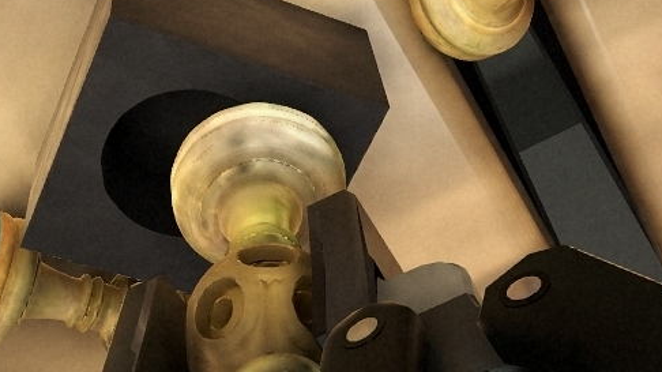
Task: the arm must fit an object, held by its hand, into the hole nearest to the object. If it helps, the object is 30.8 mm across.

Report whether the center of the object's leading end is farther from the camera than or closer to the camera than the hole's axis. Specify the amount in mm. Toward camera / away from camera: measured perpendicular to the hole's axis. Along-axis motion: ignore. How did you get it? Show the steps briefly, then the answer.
Leading end at (258, 177), hole at (190, 166)
Gap along the axis ≈ 12.2 mm
Pushed straight in, it lands at (254, 140)
Its miss has a component of 21.2 px closer to the camera
Scale that way ≈ 4.48 px/mm
Offset = 21.2 / 4.48 = 4.7 mm
Final answer: Closer, 4.7 mm

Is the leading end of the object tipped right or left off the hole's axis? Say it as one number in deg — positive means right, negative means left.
+1

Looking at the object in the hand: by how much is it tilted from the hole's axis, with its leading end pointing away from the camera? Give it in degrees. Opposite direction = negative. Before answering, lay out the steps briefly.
If it were straight, the object would be seen about 34° from end-on
It's seen about 30° from end-on
Its back end leans 34 - 30 = 4° closer to the camera, so its leading end points farther from the camera
Final answer: +4
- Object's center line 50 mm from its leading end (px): (270, 357)
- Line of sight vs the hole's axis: 34 degrees
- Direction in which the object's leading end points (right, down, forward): [-0.06, -0.42, 0.91]
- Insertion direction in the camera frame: [-0.08, -0.49, 0.87]
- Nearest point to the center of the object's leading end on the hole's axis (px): (190, 203)
